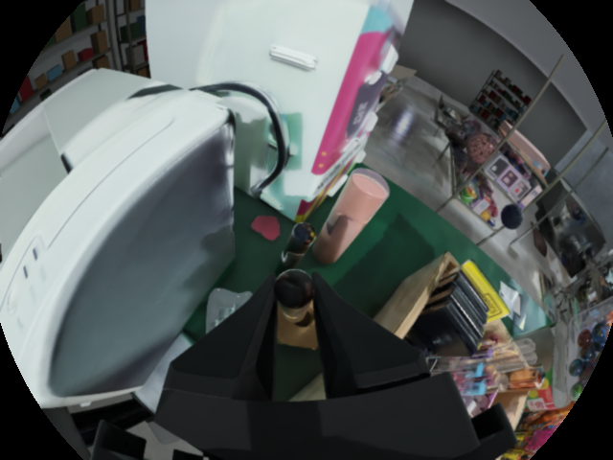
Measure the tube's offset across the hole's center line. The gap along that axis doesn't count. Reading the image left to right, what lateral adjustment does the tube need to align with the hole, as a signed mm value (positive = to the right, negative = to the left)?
+12 mm
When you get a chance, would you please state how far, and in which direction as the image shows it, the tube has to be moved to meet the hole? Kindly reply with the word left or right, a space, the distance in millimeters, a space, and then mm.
right 12 mm
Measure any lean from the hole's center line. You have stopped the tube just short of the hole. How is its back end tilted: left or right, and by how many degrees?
Left, 9°
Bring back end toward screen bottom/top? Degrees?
Toward screen top, 3°
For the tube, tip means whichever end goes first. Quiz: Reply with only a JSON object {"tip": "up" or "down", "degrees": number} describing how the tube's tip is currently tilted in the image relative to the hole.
{"tip": "up", "degrees": 3}
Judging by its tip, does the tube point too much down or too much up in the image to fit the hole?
up
